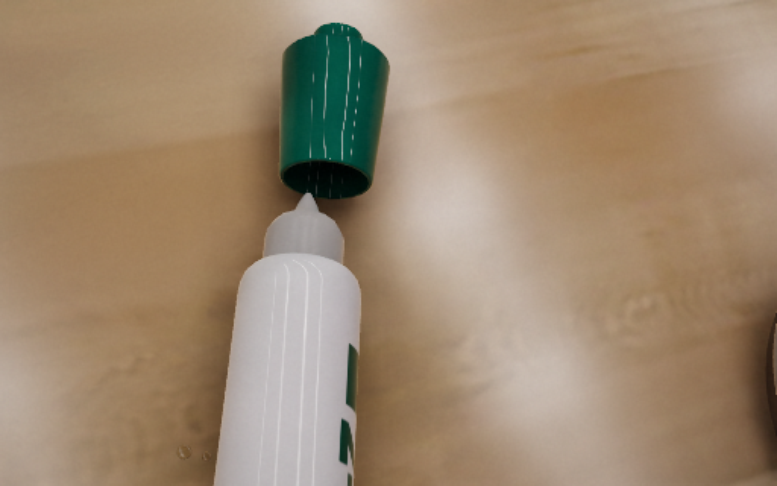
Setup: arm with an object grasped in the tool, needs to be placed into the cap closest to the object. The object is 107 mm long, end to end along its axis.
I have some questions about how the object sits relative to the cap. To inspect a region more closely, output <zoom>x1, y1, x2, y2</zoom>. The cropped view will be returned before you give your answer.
<zoom>20, 40, 450, 470</zoom>
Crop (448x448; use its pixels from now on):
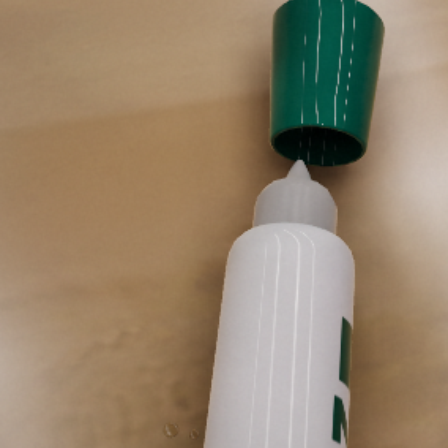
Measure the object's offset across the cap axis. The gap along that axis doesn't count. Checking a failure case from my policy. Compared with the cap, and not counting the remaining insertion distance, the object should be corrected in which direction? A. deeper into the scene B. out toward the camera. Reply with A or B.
A
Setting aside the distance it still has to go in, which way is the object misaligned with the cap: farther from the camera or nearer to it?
Nearer
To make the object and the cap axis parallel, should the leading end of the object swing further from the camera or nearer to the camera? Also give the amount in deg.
nearer, 10°
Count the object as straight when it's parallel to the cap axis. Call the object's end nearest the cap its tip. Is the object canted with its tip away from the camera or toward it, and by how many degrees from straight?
Tip away from the camera, 10°
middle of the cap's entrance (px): (318, 147)
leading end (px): (299, 161)
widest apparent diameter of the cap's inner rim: 89 px
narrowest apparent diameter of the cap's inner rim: 38 px
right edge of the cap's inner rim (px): (362, 151)
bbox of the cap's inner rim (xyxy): [274, 126, 362, 165]
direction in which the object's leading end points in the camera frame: [0.02, -0.85, 0.53]
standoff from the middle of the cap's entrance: 5 mm
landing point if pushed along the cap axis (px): (302, 134)
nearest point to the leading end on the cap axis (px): (316, 174)
